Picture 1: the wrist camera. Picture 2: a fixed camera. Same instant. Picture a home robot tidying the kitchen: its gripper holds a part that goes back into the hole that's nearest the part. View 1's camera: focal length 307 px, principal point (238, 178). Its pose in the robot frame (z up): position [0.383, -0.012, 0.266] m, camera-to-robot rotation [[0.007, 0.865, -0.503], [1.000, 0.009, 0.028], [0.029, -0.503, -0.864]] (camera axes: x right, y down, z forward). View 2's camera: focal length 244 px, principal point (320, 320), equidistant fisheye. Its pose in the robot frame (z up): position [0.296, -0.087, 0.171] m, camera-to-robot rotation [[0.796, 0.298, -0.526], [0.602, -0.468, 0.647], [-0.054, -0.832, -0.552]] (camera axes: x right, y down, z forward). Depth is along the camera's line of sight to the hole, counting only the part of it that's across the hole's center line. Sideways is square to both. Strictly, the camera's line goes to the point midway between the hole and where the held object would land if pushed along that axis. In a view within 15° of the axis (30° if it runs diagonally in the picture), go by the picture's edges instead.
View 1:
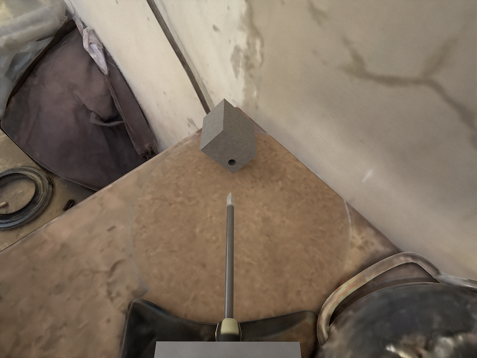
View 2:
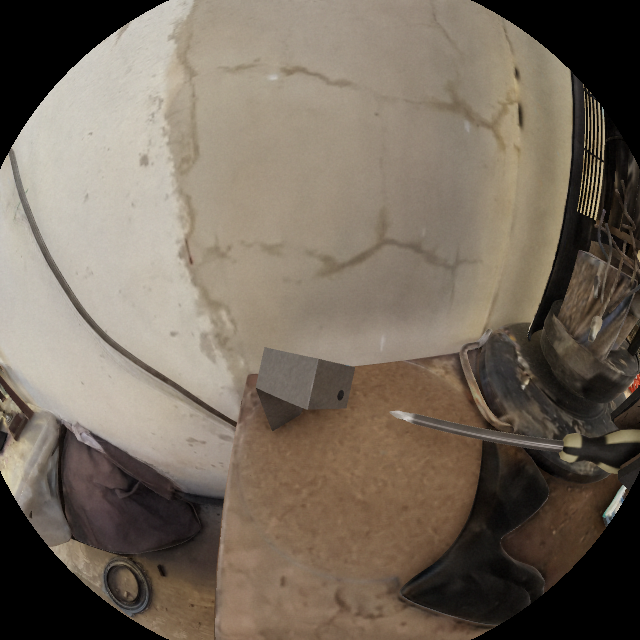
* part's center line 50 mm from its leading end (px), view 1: (229, 251)
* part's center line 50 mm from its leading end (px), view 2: (483, 434)

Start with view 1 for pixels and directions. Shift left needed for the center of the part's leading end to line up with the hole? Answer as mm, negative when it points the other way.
-1.0

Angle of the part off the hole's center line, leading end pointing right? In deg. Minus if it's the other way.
0
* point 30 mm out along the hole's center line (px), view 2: (386, 407)
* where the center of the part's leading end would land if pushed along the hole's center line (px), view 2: (340, 398)
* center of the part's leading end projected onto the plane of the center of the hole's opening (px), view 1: (230, 164)
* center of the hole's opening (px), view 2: (340, 395)
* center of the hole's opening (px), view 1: (232, 162)
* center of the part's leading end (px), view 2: (389, 412)
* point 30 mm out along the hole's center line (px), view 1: (232, 188)
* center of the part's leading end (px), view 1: (230, 192)

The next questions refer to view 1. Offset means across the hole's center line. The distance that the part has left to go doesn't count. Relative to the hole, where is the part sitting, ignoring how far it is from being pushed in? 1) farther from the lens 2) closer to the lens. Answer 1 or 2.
1

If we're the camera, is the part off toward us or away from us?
away from us

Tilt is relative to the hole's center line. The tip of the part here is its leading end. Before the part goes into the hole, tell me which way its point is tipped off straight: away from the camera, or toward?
Toward

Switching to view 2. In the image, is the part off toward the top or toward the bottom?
Bottom

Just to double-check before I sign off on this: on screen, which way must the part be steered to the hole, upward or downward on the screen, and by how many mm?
Upward, 1.9 mm
